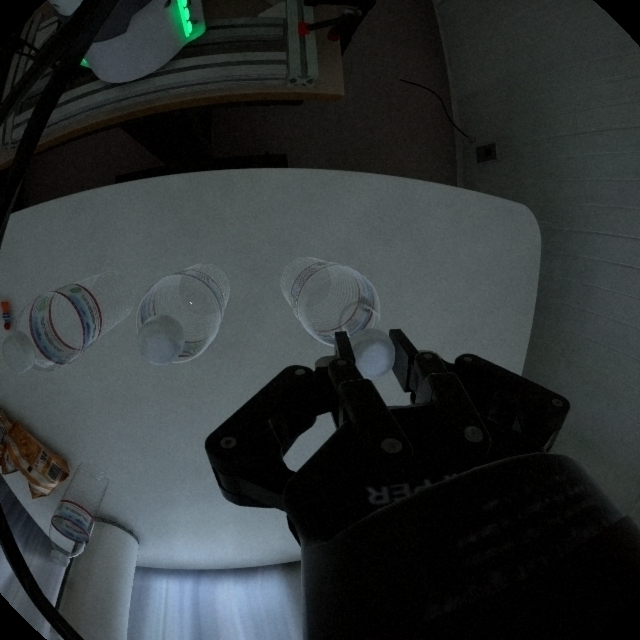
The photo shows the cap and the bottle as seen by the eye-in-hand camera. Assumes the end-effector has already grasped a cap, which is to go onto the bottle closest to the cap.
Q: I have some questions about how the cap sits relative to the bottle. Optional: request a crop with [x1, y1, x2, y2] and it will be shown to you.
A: [300, 300, 420, 420]
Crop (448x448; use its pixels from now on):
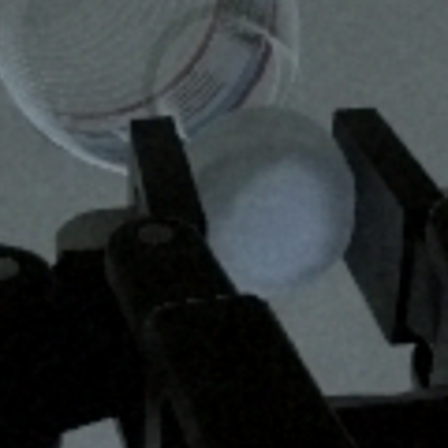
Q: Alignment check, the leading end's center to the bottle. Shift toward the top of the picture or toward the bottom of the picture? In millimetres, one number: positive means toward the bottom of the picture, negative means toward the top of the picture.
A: -11
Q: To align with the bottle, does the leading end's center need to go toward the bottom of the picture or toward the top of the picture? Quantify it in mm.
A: 11 mm up
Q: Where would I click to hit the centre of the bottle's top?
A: (243, 99)
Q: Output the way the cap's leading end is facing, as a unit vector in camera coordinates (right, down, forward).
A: [-0.03, -0.35, 0.94]
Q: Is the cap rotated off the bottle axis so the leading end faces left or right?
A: Right
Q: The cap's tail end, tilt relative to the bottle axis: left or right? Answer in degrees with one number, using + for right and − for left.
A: -13
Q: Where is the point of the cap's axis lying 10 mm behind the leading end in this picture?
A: (269, 217)
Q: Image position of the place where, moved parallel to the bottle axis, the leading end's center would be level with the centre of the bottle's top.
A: (229, 162)
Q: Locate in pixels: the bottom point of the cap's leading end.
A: (250, 265)
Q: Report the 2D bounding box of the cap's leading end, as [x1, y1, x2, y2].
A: [168, 103, 344, 265]
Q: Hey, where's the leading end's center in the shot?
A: (257, 187)
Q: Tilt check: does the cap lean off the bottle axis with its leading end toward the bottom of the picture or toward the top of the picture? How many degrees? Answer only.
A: 4° up
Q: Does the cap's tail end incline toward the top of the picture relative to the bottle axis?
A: No
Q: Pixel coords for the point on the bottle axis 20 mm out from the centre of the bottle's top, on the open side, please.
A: (295, 138)
